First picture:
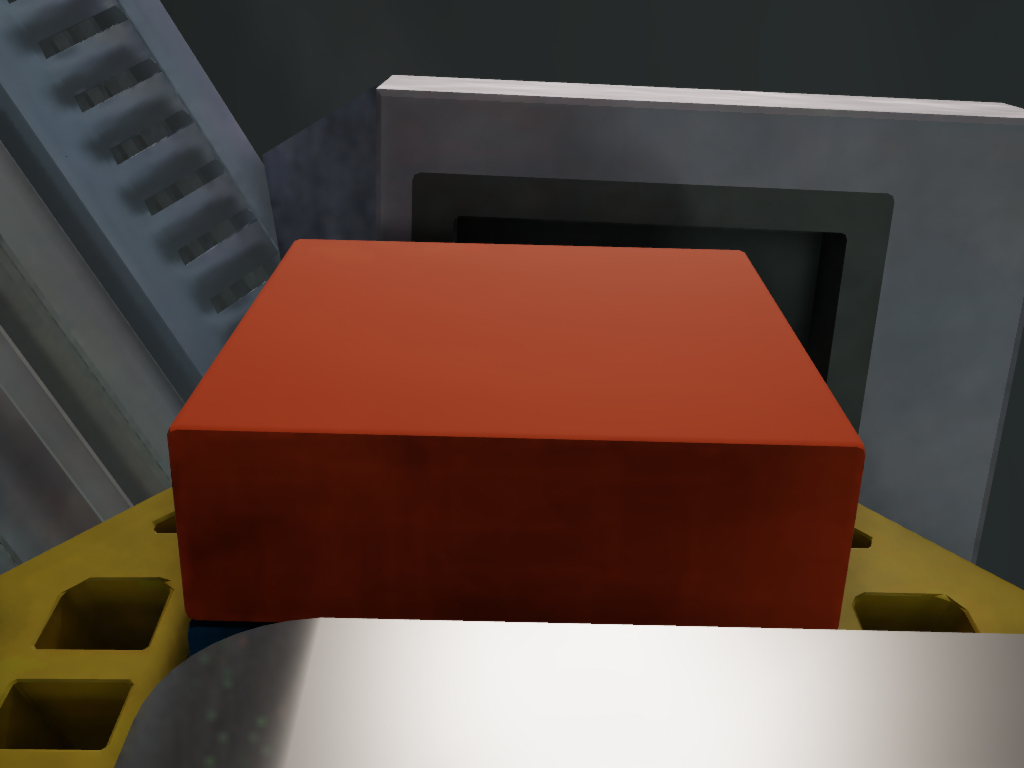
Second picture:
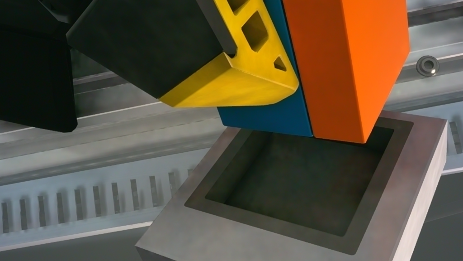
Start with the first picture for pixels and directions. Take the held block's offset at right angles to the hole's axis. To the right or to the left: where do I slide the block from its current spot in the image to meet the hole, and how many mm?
To the right, 18 mm
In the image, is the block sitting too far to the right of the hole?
No
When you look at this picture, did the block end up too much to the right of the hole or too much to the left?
left
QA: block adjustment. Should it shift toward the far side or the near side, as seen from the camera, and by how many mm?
Far side, 6 mm
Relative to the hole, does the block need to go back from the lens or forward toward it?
Back from the lens, 6 mm.
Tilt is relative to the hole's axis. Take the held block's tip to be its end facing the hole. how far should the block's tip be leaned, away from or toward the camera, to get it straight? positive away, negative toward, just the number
+3°
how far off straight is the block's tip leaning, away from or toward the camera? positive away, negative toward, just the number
-3°
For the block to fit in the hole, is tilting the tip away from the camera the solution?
Yes
